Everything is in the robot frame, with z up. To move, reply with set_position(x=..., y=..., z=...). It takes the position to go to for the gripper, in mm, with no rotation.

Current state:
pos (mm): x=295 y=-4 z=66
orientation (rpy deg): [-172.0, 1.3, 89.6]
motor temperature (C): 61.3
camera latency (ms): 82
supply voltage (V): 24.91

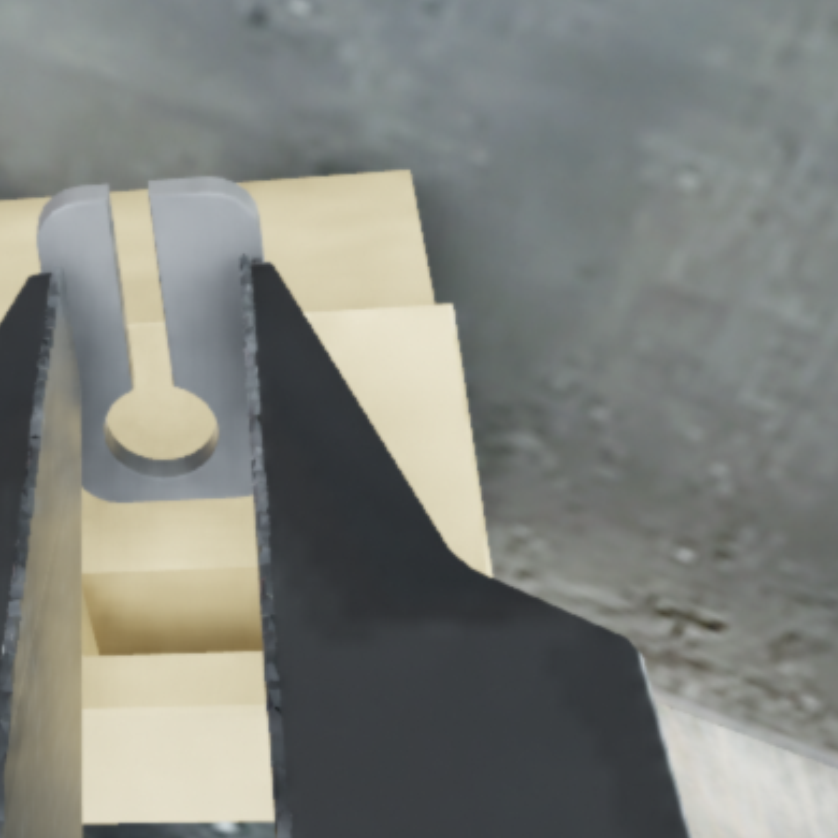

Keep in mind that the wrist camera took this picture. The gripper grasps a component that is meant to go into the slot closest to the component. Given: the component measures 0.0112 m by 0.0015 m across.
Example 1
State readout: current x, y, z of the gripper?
x=295 y=-4 z=66
